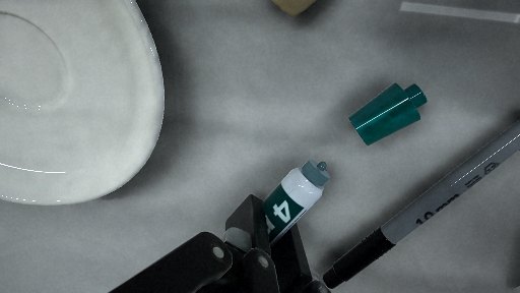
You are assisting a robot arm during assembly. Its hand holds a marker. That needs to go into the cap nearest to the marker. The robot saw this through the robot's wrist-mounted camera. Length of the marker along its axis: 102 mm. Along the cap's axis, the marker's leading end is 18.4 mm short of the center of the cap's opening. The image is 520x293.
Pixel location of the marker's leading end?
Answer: (325, 162)
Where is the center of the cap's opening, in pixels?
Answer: (357, 131)
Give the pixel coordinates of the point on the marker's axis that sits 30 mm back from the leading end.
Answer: (281, 208)
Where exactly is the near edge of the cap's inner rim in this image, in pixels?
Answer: (357, 131)
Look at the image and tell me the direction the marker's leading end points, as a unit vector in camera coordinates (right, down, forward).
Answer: [0.62, -0.73, -0.27]
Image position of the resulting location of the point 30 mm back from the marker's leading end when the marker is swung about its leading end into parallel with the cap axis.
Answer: (271, 195)
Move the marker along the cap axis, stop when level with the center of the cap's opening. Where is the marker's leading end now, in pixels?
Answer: (363, 139)
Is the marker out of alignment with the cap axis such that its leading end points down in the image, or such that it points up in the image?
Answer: up
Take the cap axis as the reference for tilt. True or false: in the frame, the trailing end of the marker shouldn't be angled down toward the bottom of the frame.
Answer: True
